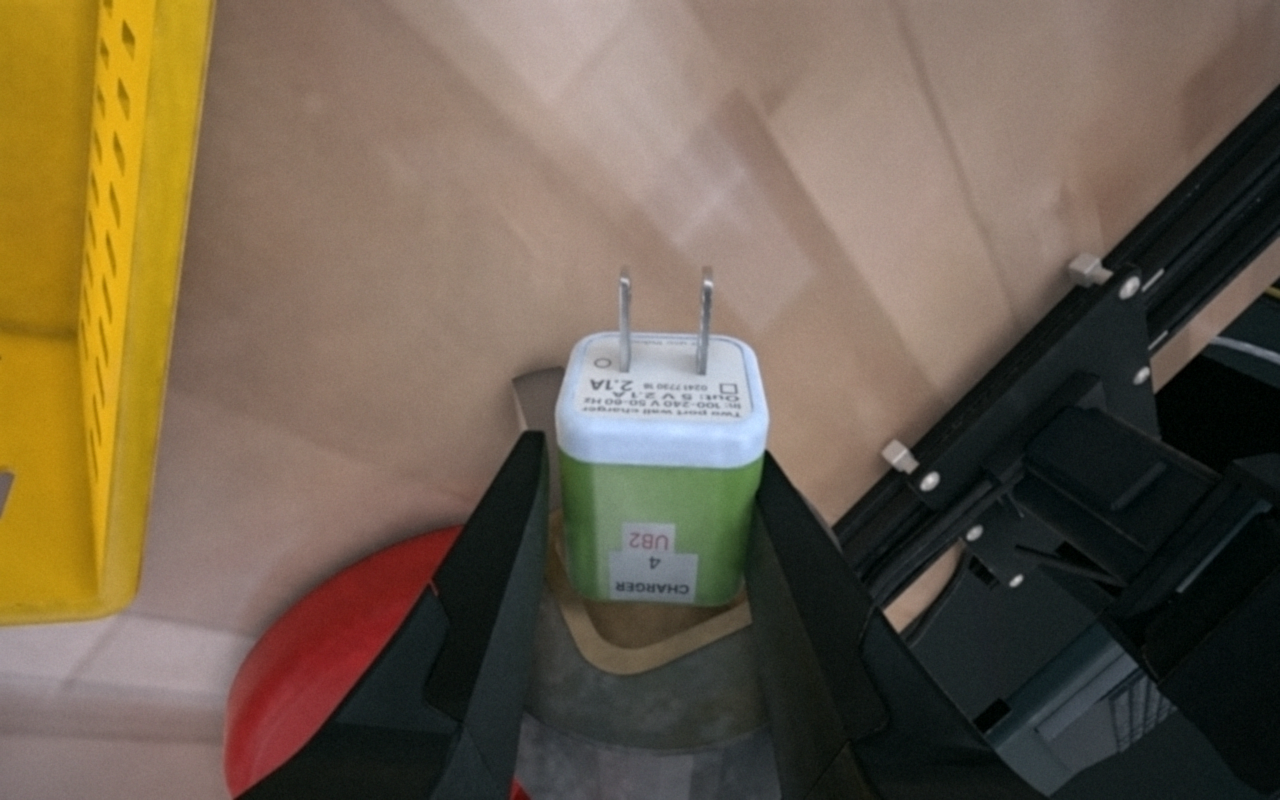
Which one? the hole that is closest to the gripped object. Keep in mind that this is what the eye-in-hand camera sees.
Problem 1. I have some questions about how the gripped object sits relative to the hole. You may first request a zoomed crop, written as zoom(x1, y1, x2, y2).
zoom(390, 200, 920, 730)
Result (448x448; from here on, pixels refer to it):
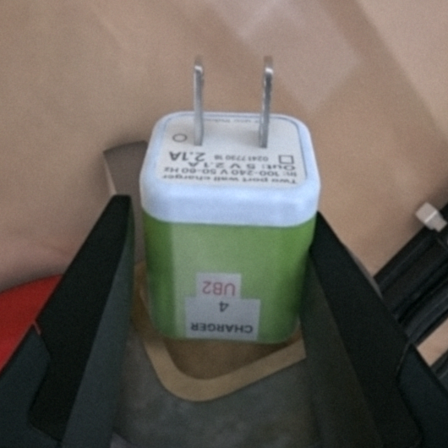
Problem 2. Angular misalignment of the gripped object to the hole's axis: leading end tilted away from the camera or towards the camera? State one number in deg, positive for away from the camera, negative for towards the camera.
-4
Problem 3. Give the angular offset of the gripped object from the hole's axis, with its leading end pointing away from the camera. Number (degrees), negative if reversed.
-4
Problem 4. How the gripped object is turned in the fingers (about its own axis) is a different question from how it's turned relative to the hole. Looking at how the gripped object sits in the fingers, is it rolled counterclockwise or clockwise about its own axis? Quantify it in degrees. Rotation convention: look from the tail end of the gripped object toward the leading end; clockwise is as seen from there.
Clockwise, 1°
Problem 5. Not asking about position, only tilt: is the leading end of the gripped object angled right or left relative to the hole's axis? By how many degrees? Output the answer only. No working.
0°
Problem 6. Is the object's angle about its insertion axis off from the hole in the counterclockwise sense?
No.
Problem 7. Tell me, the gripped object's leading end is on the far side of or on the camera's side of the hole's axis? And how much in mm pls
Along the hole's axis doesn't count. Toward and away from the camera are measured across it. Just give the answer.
0.0 mm
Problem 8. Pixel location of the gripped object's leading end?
[225, 291]
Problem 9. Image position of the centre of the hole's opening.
[224, 301]
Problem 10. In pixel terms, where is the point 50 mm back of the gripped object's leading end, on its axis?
[232, 96]
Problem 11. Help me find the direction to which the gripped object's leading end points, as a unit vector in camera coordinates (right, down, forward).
[-0.01, 0.84, 0.54]
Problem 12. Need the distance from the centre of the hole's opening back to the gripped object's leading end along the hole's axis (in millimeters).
3.6 mm
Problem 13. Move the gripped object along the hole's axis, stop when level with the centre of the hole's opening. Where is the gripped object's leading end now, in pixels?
[225, 301]
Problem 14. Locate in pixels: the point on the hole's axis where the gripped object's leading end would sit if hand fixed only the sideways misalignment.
[225, 291]
